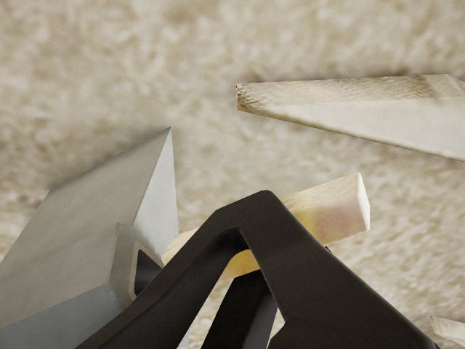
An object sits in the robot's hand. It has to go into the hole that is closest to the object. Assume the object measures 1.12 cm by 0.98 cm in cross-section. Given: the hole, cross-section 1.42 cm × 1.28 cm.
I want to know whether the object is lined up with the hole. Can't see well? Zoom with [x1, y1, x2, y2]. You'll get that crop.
[70, 89, 330, 349]
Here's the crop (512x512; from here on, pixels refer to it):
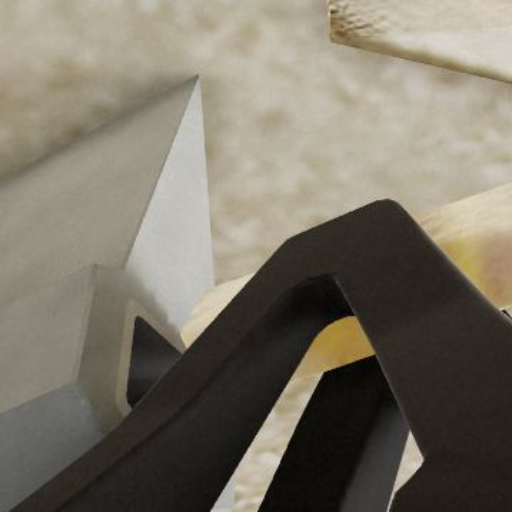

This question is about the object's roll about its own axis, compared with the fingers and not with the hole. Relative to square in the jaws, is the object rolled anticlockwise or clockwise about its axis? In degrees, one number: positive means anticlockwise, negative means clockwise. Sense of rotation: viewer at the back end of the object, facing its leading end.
-10

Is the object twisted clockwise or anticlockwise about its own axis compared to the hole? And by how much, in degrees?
21° clockwise

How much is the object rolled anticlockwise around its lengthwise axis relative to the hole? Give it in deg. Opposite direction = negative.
-21

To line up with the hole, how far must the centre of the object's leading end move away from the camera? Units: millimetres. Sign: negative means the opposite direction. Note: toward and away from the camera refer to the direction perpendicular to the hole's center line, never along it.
-3.4

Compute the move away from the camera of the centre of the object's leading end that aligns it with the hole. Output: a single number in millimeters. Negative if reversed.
-3.4

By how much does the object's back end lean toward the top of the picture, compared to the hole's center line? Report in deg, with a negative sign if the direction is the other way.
-3

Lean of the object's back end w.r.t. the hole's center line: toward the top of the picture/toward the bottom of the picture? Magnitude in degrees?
3° down

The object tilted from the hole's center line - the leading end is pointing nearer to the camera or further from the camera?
Further
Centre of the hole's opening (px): (167, 387)
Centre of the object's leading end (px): (209, 349)
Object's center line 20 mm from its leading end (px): (354, 298)
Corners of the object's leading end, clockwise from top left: (200, 289), (245, 362), (219, 411), (170, 334)
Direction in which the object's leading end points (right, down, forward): [-0.85, 0.35, 0.40]
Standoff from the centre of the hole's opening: 5.2 mm
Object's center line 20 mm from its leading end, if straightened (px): (356, 286)
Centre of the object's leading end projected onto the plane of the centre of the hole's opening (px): (174, 364)
